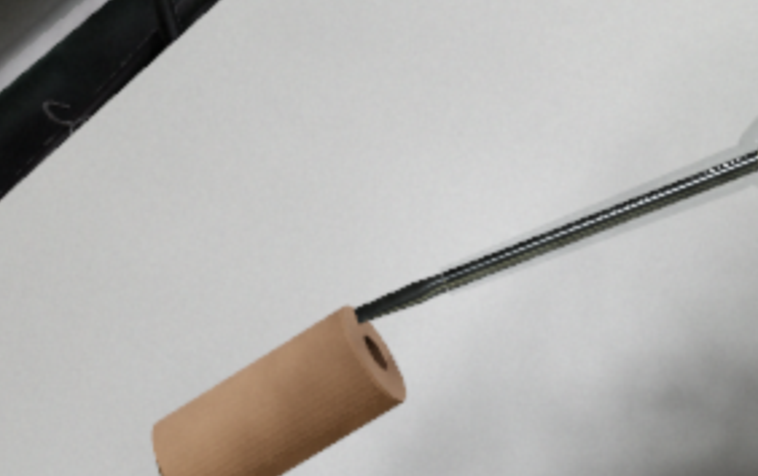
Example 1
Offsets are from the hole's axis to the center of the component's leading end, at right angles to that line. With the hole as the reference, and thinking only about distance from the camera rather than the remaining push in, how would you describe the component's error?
Closer to the camera than the target
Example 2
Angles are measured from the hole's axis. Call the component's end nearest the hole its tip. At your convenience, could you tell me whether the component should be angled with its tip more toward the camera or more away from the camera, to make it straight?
Away
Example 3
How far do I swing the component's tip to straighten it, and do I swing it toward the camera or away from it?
10.8°, away from the camera
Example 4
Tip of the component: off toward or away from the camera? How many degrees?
Toward, 10.8°
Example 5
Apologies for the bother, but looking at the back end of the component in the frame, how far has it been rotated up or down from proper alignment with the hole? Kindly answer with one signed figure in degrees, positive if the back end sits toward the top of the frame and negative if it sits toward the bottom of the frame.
-10.1°
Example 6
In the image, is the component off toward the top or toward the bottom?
Top
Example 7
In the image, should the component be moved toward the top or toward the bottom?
Bottom
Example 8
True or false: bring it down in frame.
True
